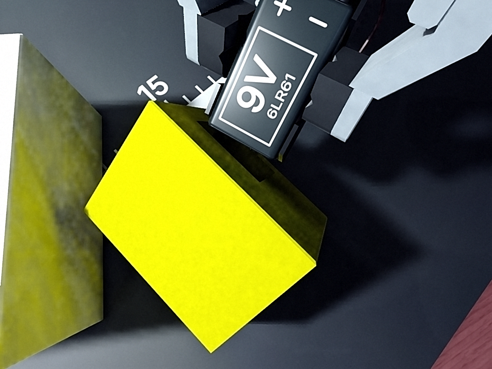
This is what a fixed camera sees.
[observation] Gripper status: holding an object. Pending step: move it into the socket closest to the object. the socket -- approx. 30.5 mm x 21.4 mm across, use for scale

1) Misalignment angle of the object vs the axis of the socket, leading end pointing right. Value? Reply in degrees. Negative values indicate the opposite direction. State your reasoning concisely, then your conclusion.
Leading end at [245, 143]
30 mm back along its center line: [286, 60]
If it were straight, that would be at [304, 72]
The difference has a component of 21.7 px left
At about 3.18 px/mm, that's 21.7 / 3.18 = 6.8 mm
Its back end leans asin(6.8 / 30) = 13° that way, so its leading end points right
So: 13
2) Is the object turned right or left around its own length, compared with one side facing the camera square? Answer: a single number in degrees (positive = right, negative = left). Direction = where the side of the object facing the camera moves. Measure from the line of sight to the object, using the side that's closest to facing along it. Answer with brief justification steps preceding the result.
Across its leading end, its midline runs from [211, 124] to [281, 163]
Square to the camera, that would run from [209, 125] to [281, 161]
So it's rolled about 12° left
So: -12
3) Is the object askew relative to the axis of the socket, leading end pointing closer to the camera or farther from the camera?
Closer
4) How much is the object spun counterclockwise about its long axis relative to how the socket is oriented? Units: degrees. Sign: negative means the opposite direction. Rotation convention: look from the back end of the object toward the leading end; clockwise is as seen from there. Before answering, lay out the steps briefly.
Across its leading end, its midline runs from [211, 124] to [281, 163]
Matched to the socket, that would run from [213, 124] to [280, 163]
So it's rolled about 5° counterclockwise
So: 5
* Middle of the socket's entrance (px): [238, 148]
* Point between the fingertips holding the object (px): [271, 93]
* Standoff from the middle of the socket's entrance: 4.1 mm
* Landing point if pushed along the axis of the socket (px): [238, 152]
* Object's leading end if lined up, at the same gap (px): [245, 140]
